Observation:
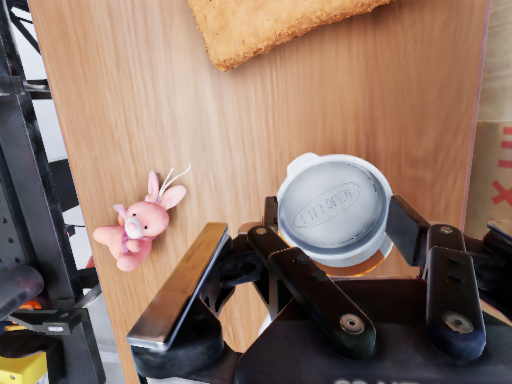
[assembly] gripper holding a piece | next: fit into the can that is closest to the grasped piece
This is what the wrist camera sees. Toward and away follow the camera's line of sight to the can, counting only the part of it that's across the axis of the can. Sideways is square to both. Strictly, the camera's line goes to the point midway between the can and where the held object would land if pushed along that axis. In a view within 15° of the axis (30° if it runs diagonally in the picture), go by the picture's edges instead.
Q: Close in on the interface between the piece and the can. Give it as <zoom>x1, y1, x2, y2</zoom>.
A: <zoom>120, 10, 410, 300</zoom>
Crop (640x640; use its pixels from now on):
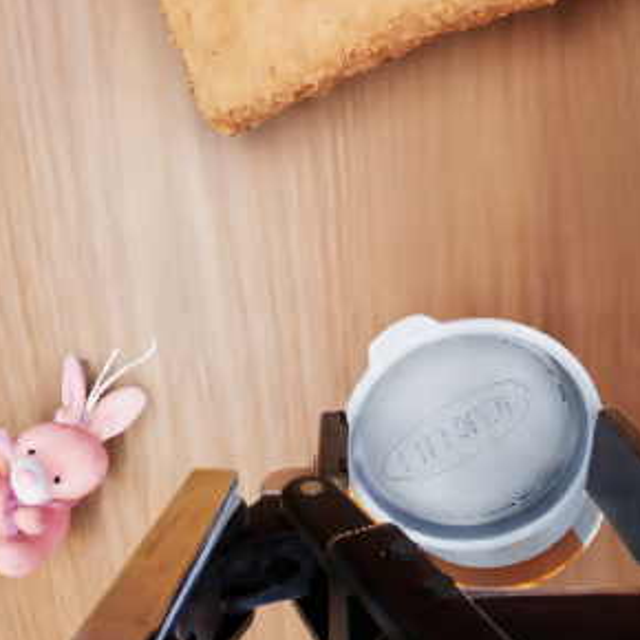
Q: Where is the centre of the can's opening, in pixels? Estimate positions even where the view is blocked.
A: (492, 495)
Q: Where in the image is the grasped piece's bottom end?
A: (462, 430)
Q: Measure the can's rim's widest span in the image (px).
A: 219 px
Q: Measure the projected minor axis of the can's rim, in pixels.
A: 193 px
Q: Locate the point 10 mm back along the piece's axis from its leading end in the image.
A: (469, 446)
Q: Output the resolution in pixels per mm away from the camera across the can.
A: 3.2
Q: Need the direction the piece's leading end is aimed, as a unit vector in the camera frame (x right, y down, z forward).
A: [0.06, -0.39, 0.92]
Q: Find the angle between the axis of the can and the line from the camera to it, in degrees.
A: 26°
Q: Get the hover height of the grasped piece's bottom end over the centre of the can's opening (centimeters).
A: 0.9 cm
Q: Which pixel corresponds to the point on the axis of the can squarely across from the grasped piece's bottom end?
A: (498, 508)
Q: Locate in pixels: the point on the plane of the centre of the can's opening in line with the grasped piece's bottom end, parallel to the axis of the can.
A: (458, 420)
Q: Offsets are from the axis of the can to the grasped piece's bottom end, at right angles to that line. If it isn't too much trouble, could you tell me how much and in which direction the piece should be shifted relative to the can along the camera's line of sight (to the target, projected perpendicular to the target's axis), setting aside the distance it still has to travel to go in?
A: 25 mm away from the camera
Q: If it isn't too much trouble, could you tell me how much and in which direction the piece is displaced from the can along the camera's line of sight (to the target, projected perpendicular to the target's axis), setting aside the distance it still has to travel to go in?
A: 25 mm toward the camera
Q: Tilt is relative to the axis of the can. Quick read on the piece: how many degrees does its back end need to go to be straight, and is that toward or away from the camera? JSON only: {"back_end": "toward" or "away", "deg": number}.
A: {"back_end": "toward", "deg": 8}
